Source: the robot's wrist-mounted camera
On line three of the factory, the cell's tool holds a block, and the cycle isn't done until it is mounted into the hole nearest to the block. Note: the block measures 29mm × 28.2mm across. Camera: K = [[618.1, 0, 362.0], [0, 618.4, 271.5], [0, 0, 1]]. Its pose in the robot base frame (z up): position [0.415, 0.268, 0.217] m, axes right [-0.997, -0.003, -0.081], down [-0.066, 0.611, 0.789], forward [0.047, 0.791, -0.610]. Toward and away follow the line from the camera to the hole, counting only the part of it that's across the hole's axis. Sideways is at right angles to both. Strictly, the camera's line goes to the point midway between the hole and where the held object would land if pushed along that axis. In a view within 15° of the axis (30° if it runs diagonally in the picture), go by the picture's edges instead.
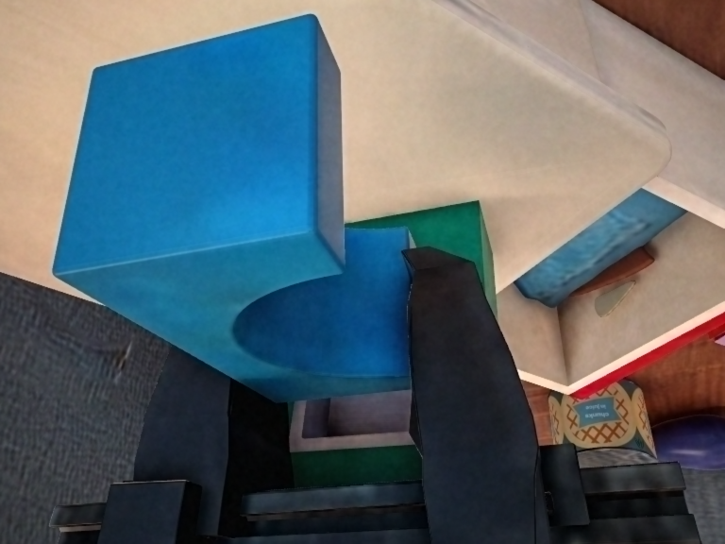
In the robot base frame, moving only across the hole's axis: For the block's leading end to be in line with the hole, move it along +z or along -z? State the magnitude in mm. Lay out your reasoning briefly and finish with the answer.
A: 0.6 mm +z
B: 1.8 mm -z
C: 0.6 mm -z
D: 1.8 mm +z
Move right ≈ -1.2 mm, along [-0.81, -0.27, -0.53]
Move to the far side ≈ 2.9 mm, along [0.50, 0.17, -0.85]
z: -1.2 × -0.53 + 2.9 × -0.85 = -1.8 mm
Final answer: B
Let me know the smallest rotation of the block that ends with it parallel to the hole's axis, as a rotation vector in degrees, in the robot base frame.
[13, 4, 3]
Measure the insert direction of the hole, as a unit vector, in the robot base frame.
[-0.32, 0.95, 0.00]
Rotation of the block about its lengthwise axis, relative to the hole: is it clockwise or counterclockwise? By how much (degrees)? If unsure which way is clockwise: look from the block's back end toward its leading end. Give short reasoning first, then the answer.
Across its leading end, its midline runs from (277, 332) to (422, 314)
Matched to the hole, that would run from (277, 330) to (422, 316)
So it's rolled about 2° counterclockwise
Final answer: Counterclockwise, 2 degrees
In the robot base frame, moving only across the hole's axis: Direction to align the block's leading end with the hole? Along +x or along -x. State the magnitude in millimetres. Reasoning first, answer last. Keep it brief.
Move right ≈ -1.2 mm, along [-0.81, -0.27, -0.53]
Move to the far side ≈ 2.9 mm, along [0.50, 0.17, -0.85]
x: -1.2 × -0.81 + 2.9 × 0.5 = 2.4 mm
Final answer: +x, 2.4 mm
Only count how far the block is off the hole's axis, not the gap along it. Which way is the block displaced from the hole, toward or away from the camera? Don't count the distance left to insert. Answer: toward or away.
toward
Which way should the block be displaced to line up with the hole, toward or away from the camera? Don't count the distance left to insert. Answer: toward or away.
away
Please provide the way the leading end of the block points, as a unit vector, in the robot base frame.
[-0.25, 0.94, -0.23]
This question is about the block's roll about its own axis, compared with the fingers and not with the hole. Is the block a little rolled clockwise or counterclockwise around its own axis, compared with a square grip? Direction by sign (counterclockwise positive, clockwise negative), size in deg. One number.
0
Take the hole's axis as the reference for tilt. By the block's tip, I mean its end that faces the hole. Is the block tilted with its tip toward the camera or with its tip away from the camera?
It's tilted 13° with its tip away from the camera.
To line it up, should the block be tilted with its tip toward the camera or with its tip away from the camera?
Tilt it 13° with its tip toward the camera.
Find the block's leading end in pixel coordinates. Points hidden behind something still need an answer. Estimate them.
(347, 323)
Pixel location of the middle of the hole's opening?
(371, 372)
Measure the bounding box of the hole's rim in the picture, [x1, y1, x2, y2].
[301, 310, 437, 438]
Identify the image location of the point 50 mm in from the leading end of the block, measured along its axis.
(228, 185)
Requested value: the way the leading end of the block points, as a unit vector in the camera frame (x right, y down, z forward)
[0.27, 0.41, 0.87]
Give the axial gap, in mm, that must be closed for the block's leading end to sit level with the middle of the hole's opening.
22.2 mm
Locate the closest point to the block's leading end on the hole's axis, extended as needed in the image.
(336, 317)
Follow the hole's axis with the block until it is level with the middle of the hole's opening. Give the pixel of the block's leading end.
(381, 378)
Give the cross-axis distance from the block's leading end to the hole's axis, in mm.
3.1 mm
